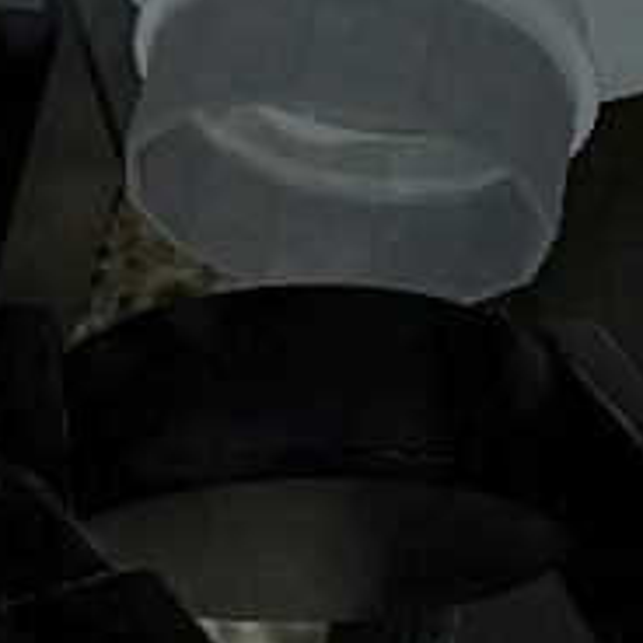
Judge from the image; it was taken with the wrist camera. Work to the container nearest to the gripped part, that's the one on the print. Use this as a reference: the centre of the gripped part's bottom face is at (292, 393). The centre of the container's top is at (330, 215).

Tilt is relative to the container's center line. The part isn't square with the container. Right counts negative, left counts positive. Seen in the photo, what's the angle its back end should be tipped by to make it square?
14°
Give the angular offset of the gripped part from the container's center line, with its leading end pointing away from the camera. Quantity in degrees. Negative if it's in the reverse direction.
2
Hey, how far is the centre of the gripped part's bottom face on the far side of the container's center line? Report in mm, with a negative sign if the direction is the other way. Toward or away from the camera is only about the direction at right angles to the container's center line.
3.1
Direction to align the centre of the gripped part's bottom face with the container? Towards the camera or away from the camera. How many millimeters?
3.1 mm towards
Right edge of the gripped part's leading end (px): (548, 391)
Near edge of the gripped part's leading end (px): (313, 280)
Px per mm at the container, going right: 8.9
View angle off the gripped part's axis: 68°
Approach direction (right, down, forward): [0.25, -0.88, 0.40]
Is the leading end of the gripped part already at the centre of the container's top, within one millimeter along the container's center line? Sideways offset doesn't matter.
No
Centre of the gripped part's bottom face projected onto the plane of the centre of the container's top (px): (326, 227)
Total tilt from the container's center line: 14°
